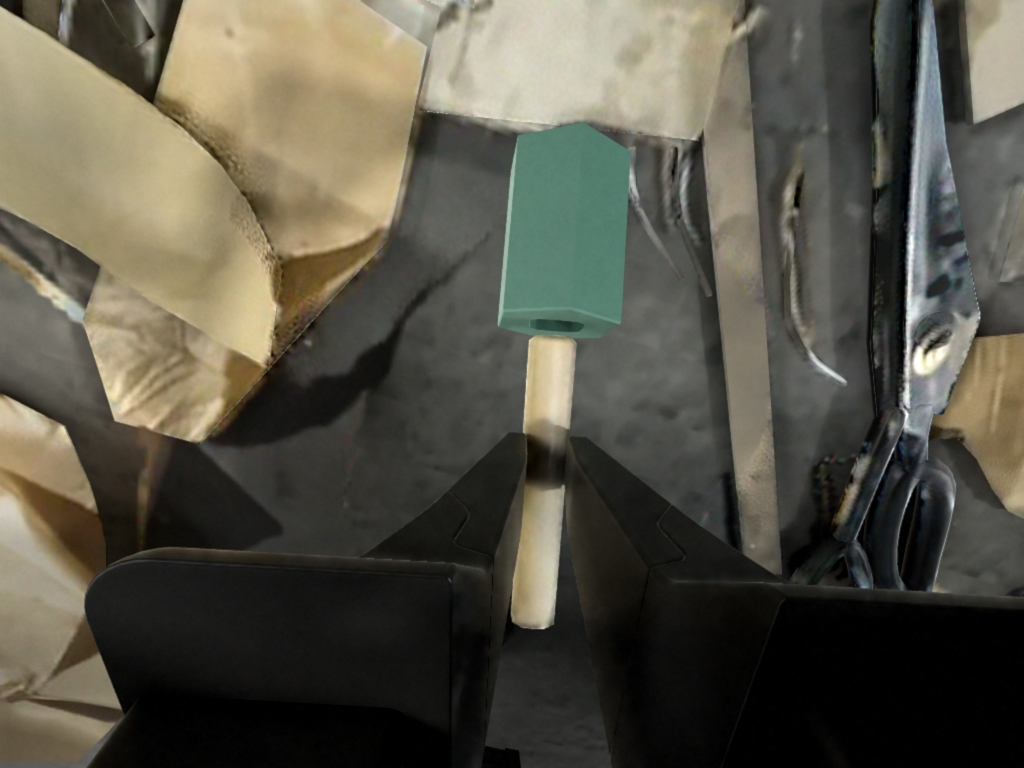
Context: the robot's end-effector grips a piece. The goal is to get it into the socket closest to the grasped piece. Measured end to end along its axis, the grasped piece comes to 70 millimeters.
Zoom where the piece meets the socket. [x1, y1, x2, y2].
[430, 290, 650, 510]
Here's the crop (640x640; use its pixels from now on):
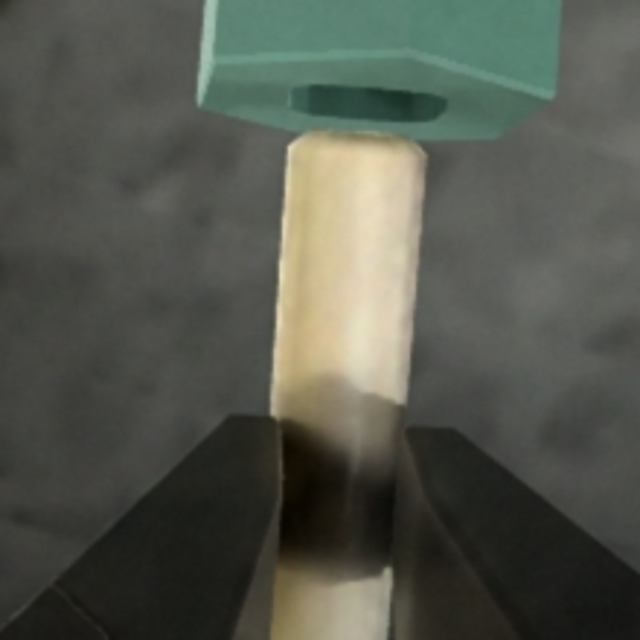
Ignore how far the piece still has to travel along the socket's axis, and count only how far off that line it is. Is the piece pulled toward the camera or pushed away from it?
pulled
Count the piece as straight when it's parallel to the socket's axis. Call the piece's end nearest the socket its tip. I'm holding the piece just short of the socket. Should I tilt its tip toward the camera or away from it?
Away from the camera.
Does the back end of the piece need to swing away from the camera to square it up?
No
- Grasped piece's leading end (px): (358,133)
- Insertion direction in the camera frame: [0.08, -0.99, 0.11]
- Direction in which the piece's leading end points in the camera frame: [0.06, -0.99, -0.16]
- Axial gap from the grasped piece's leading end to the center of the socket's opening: 3.9 mm
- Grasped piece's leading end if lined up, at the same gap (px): (362,150)
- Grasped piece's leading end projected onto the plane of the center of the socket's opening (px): (362,84)
